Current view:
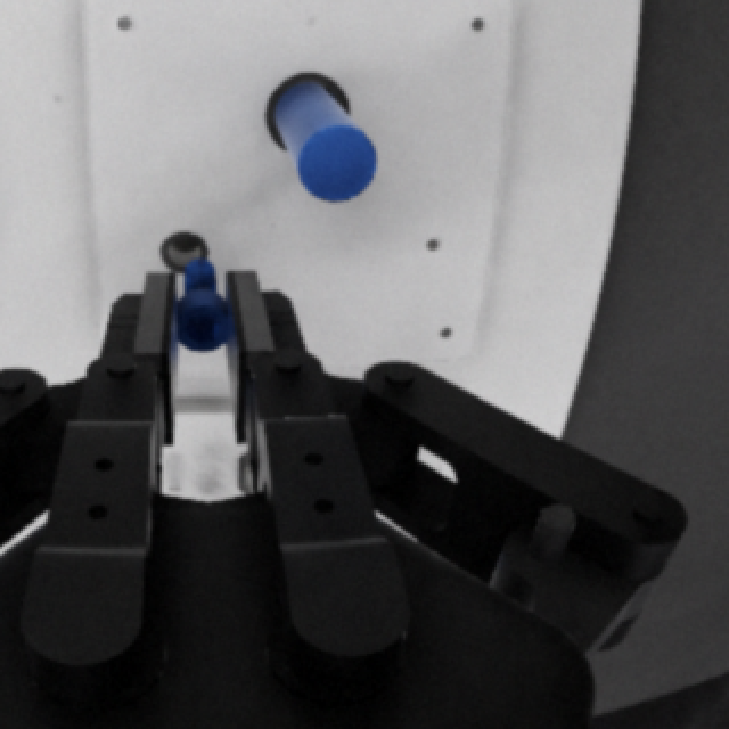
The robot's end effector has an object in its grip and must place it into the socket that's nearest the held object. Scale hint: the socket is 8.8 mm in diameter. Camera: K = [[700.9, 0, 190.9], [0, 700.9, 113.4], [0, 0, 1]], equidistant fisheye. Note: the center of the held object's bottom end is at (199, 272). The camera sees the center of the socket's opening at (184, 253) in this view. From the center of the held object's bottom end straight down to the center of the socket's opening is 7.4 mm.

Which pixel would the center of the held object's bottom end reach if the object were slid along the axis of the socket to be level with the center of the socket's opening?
(199, 260)
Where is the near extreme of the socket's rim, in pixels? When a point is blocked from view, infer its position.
(184, 238)
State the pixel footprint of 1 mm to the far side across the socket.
3.4
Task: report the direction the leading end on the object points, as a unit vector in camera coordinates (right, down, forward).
[0.00, -0.24, 0.97]
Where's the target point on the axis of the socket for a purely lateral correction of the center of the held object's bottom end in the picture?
(184, 265)
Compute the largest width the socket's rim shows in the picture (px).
33 px
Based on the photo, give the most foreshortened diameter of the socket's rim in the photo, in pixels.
29 px
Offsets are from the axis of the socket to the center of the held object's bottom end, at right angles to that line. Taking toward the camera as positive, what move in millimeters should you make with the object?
2 mm
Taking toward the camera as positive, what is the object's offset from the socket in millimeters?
-2 mm
